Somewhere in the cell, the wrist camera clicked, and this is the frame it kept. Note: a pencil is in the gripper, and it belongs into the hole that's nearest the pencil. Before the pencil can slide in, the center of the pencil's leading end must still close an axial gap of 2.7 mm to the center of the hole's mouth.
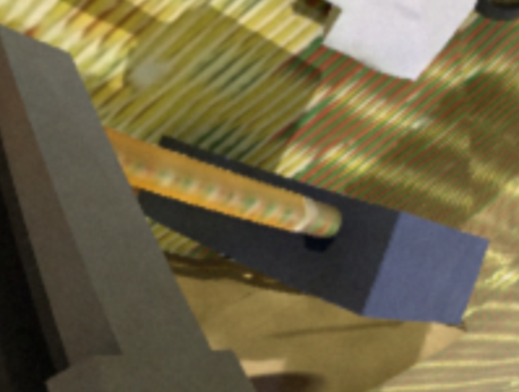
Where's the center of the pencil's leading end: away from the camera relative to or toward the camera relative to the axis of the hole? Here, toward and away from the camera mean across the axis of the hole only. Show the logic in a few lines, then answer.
Leading end at [329, 222], hole at [319, 233]
Gap along the axis ≈ 2.7 mm
Pushed straight in, it lands at [336, 224]
Its miss has a component of 13.5 px toward the camera
Scale that way ≈ 3.83 px/mm
Offset = 13.5 / 3.83 = 3.5 mm
Answer: Toward
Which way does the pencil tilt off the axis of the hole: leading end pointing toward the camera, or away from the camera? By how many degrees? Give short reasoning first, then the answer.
If it were straight, the pencil would be seen about 35° from end-on
It's seen about 34° from end-on
Its rear end leans 35 - 34 = 1° toward the camera, so its leading end points away from the camera
Answer: 1 degree away
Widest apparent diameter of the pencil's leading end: 32 px
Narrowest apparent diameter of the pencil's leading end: 26 px
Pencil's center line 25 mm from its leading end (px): [255, 201]
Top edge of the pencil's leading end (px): [334, 207]
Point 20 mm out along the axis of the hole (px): [261, 217]
